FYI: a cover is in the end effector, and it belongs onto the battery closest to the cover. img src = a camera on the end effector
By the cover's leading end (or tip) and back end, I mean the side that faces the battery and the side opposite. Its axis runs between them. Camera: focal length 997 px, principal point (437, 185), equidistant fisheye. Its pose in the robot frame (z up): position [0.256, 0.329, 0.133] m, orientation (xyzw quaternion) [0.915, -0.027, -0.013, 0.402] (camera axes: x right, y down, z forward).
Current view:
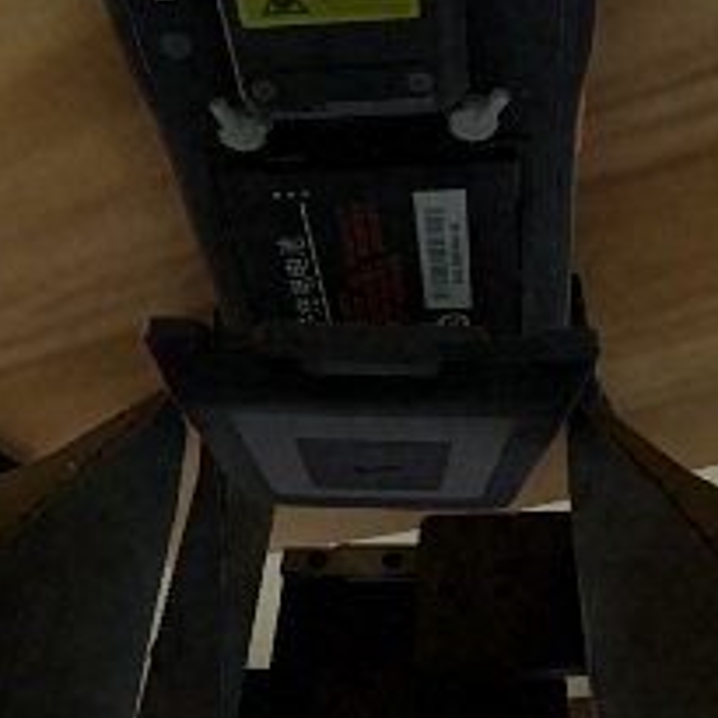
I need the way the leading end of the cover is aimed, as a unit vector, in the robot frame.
[0.02, 0.24, -0.97]
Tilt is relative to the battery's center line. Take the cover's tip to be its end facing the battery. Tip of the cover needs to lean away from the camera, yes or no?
Yes
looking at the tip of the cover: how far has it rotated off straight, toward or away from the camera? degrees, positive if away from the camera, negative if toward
-14°
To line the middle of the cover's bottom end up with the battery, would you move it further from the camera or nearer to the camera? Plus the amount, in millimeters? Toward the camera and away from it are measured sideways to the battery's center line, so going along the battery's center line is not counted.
5 mm further
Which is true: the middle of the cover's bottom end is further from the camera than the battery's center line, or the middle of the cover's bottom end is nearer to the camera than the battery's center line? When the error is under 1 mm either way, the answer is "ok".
nearer
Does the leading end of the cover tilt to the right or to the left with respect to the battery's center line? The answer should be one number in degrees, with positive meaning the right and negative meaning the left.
-1
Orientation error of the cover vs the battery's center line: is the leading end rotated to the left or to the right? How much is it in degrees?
1° left
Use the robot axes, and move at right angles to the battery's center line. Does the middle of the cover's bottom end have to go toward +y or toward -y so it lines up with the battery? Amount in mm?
5 mm -y
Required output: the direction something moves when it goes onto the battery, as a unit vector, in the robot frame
[0.00, 0.00, -1.00]
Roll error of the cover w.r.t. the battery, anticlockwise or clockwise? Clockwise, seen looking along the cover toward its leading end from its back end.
clockwise
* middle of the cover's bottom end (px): (376, 417)
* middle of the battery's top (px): (384, 304)
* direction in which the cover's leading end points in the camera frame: [0.01, -0.88, 0.48]
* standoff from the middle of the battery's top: 27 mm
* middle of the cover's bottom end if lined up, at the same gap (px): (379, 432)
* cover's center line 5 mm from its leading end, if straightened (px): (375, 443)
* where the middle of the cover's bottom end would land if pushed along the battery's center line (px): (382, 287)
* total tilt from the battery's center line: 14°
